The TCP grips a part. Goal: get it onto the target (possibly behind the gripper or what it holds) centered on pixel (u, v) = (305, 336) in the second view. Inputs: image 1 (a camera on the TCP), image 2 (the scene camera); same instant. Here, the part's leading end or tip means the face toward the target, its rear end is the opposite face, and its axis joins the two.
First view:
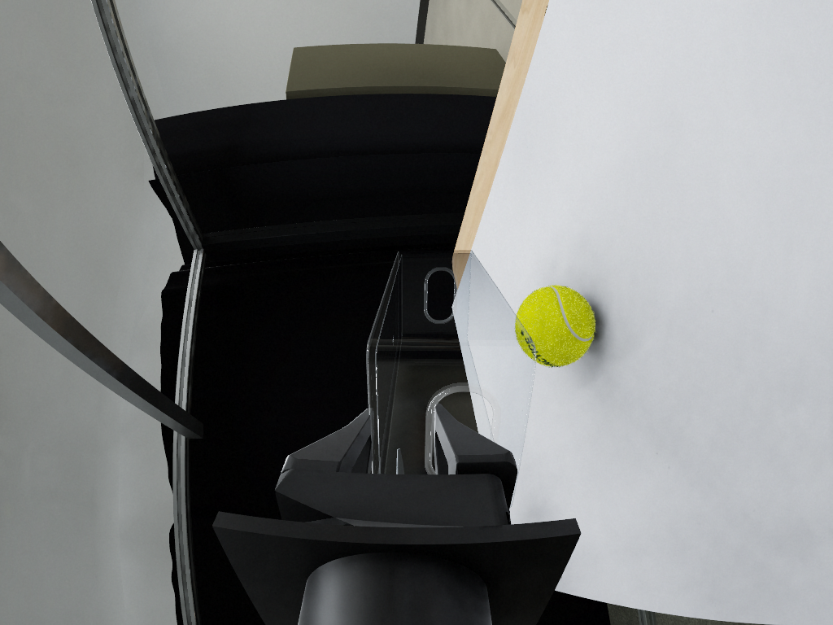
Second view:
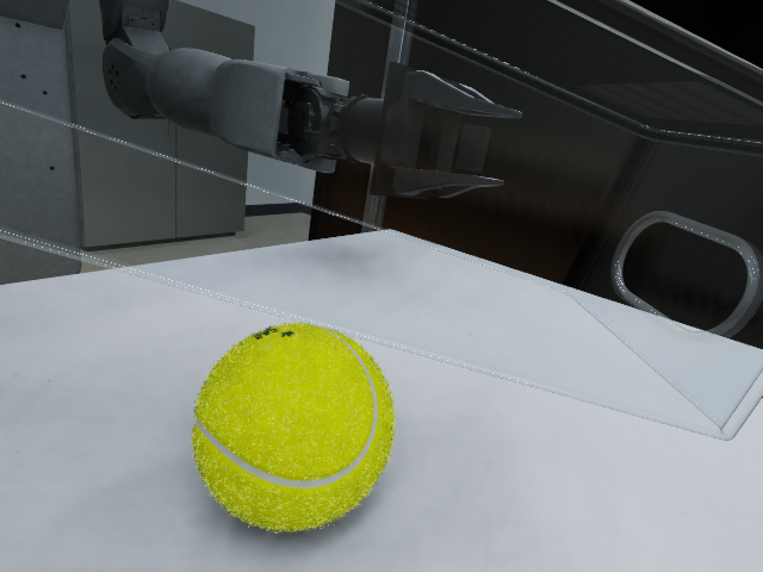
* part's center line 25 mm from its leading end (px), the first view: x=454, y=341
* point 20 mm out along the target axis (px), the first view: x=495, y=332
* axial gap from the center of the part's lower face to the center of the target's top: 30.0 mm
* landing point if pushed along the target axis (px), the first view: x=524, y=337
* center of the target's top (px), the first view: x=519, y=329
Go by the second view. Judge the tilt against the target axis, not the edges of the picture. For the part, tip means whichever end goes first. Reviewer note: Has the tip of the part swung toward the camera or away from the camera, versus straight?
The tip has swung 3° away from the camera.
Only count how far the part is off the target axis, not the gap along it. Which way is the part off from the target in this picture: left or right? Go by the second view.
left
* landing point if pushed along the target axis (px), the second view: x=274, y=328
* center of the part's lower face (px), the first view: x=487, y=341
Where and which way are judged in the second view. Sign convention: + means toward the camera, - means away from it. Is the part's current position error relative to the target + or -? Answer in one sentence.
The error is -.
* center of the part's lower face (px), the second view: x=282, y=238
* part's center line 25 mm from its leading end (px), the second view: x=306, y=156
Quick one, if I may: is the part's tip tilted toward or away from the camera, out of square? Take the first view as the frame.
Toward
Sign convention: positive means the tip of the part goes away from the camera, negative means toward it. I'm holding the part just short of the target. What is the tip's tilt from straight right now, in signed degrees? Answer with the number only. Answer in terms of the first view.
-9
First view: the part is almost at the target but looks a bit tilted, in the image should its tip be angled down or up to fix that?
its tip should be angled up.
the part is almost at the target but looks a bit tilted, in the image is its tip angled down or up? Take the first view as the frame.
its tip is angled down.
